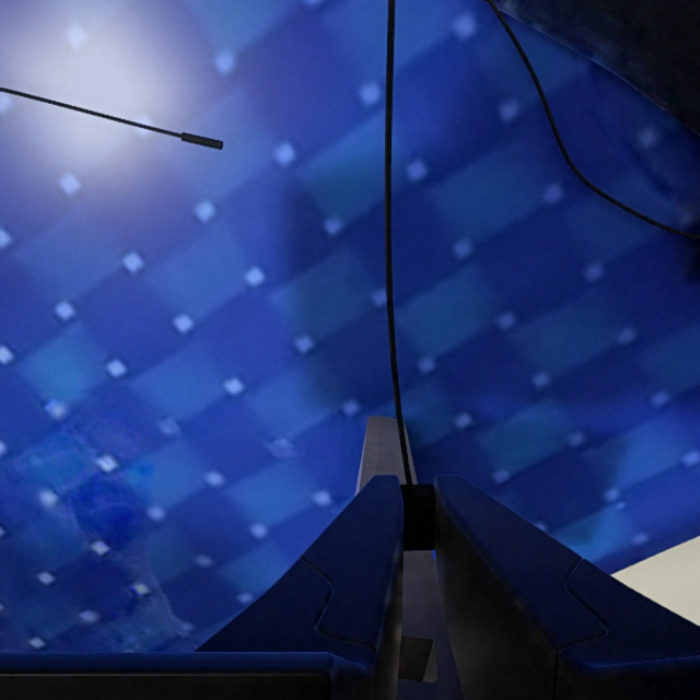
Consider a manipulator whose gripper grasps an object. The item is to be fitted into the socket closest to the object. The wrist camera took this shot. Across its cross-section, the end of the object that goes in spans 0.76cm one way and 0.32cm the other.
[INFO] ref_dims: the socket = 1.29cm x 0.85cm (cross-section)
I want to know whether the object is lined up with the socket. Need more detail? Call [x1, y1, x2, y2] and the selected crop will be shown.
[230, 280, 650, 700]
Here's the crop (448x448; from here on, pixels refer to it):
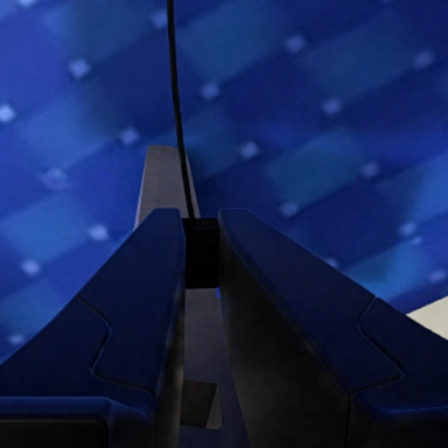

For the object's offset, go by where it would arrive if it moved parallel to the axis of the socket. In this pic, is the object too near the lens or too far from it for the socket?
Too far

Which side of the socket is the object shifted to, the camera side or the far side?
The far side, 8.6 mm.

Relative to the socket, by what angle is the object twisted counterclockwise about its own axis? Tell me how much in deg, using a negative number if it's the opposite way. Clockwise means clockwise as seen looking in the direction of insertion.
2

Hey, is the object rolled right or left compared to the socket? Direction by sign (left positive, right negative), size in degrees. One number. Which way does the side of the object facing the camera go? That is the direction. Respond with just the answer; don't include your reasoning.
-2

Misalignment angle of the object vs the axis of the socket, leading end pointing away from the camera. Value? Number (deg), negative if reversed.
-3

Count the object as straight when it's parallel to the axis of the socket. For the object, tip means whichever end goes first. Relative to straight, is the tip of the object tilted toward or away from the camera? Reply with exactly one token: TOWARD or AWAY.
TOWARD

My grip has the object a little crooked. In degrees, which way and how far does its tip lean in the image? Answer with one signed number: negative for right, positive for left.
-10°

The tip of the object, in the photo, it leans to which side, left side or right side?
right
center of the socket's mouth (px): (179, 401)
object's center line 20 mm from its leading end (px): (200, 170)
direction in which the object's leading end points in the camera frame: [0.02, 0.94, 0.33]
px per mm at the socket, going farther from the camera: 5.3
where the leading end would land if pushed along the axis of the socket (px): (181, 357)
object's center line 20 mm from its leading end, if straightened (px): (222, 178)
